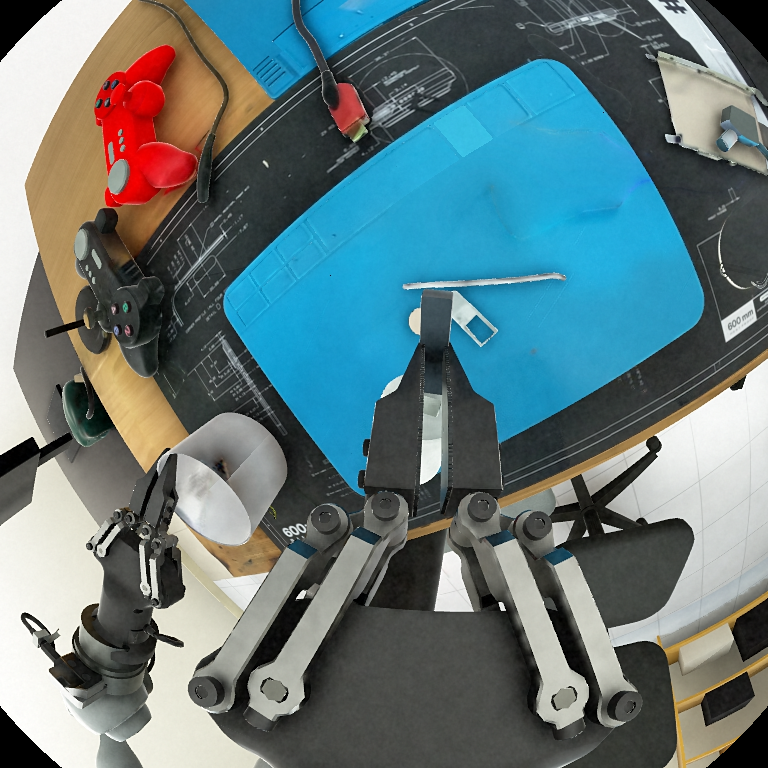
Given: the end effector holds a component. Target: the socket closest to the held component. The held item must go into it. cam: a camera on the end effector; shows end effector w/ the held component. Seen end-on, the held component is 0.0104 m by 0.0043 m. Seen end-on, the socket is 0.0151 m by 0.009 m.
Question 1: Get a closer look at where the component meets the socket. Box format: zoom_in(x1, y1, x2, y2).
zoom_in(380, 300, 530, 450)
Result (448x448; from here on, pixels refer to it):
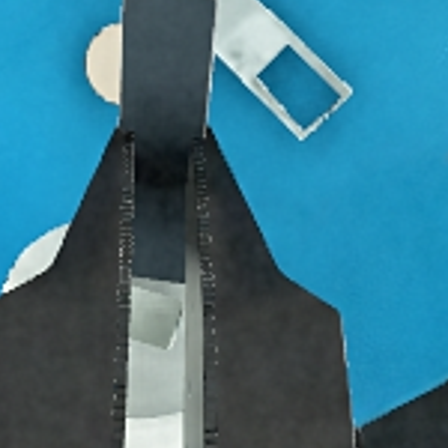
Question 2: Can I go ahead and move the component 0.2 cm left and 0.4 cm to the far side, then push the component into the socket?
Not yet. That move goes the wrong way. Tilt the component's back end 7° right and 3° to the far side, pivoting on its leading end. Roll it 4° clockwise, as seen from its back end. Shift the component 0.2 cm left and 0.4 cm to the near side. Then guide it straight in.
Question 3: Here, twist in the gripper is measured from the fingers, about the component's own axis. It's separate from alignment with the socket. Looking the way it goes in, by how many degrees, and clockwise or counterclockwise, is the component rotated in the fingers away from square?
It's rotated 8° clockwise away from square.
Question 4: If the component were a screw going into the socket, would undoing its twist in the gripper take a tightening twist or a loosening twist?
It would take a loosening twist of 8 degrees.
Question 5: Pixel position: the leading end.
(152, 268)
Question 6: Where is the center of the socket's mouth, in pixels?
(127, 310)
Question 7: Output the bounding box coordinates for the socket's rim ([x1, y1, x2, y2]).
[67, 271, 185, 351]
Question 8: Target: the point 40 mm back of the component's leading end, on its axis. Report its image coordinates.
(166, 48)
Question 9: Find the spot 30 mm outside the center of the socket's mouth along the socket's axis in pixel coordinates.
(165, 163)
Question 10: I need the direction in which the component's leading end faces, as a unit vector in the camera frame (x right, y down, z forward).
[0.06, 0.61, 0.79]
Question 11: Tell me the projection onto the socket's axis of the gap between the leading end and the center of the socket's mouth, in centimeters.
0.6 cm
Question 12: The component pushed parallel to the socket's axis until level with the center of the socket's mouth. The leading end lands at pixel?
(145, 294)
